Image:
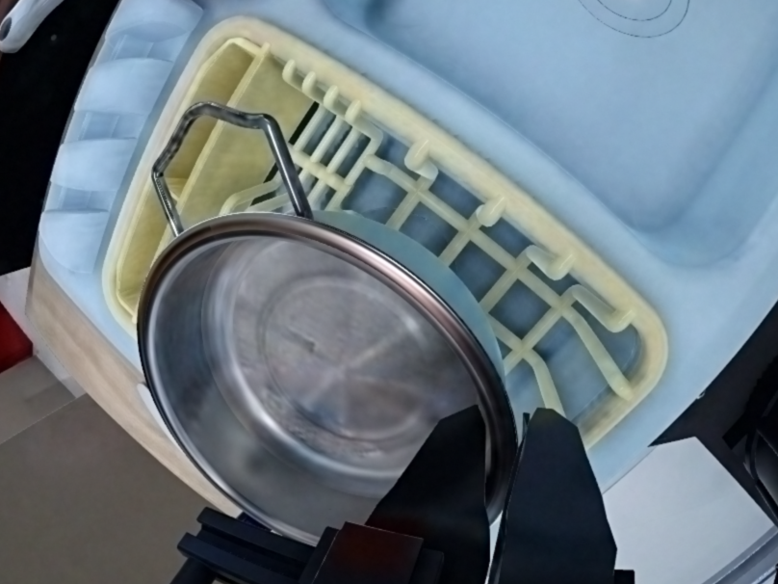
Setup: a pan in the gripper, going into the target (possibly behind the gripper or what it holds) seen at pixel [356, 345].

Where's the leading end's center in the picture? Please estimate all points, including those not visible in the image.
x=342, y=367

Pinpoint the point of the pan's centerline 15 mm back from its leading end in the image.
x=318, y=397

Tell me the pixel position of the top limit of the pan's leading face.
x=328, y=215

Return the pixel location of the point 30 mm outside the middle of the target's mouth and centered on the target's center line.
x=323, y=390

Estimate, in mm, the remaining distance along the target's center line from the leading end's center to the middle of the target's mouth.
15 mm

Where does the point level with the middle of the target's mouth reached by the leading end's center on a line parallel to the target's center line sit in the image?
x=357, y=347

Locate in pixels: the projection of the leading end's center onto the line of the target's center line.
x=341, y=364

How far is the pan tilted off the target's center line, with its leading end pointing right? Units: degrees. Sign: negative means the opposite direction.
7

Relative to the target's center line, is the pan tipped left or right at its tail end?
left

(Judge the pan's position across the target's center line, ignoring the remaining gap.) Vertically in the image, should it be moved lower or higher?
Higher

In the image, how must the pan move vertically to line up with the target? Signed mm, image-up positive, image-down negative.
+1 mm

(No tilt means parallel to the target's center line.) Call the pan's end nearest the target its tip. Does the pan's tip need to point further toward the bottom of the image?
Yes

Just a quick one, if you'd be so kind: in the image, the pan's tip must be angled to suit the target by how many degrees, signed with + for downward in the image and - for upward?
+7°
